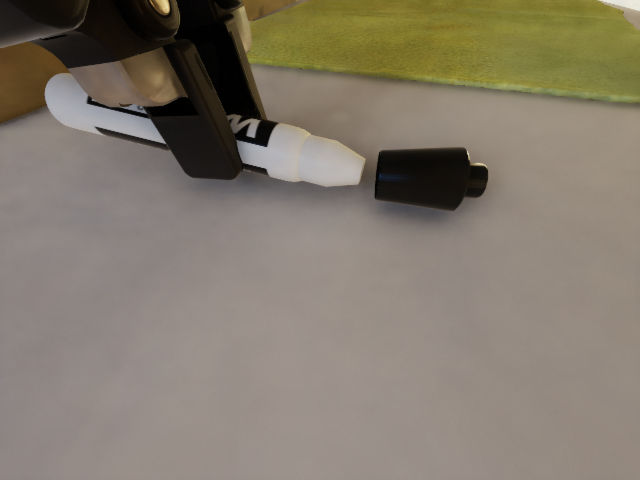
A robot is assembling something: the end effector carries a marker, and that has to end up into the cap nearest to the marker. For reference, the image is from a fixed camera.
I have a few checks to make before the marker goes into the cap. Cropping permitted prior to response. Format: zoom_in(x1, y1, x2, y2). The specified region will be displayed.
zoom_in(200, 60, 400, 260)
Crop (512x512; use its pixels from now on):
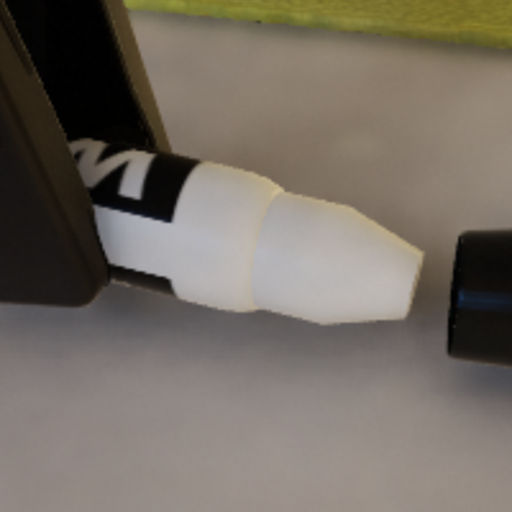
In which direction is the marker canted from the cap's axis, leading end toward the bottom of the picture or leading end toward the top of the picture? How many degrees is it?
10 degrees down
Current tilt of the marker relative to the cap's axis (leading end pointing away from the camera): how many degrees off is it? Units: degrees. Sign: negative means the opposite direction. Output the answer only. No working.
-4
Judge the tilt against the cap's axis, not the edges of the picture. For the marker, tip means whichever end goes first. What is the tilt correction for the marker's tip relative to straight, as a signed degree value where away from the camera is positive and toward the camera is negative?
+4°
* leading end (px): (414, 285)
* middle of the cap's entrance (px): (456, 295)
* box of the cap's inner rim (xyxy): [449, 233, 464, 356]
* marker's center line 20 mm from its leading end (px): (260, 248)
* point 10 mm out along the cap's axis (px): (374, 291)
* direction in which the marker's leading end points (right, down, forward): [0.95, 0.27, -0.14]
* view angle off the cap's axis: 86 degrees
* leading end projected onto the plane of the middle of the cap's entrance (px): (457, 288)
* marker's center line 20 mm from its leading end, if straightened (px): (254, 277)
